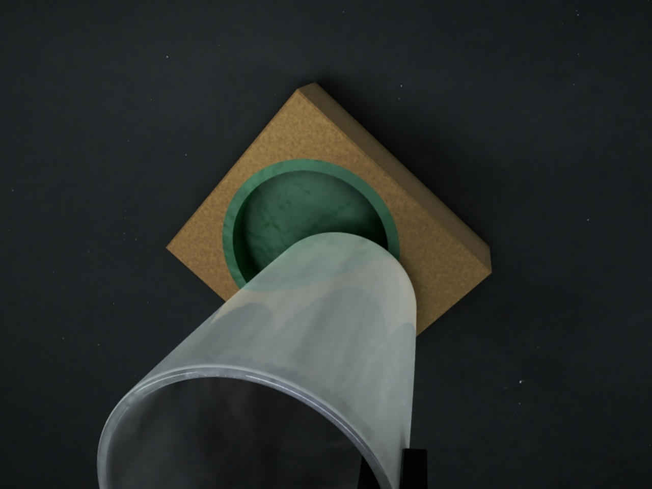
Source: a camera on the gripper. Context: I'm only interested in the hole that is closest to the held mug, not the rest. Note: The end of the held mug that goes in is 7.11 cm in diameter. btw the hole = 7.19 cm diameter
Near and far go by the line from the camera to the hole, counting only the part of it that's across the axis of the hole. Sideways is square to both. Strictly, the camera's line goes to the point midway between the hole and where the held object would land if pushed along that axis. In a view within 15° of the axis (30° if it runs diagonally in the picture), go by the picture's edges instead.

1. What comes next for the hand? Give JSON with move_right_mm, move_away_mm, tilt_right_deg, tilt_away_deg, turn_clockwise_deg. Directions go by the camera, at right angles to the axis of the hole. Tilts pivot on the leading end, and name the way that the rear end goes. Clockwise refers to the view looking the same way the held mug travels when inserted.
{"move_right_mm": -24.7, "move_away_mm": -14.7, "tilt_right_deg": 1, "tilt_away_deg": 0, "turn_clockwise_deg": 0}
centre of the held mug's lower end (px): [340, 303]
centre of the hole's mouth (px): [308, 248]
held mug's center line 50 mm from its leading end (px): [313, 358]
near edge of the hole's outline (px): [345, 181]
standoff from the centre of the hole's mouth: 2.6 mm
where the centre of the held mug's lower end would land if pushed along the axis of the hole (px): [341, 300]
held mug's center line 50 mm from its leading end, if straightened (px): [314, 359]
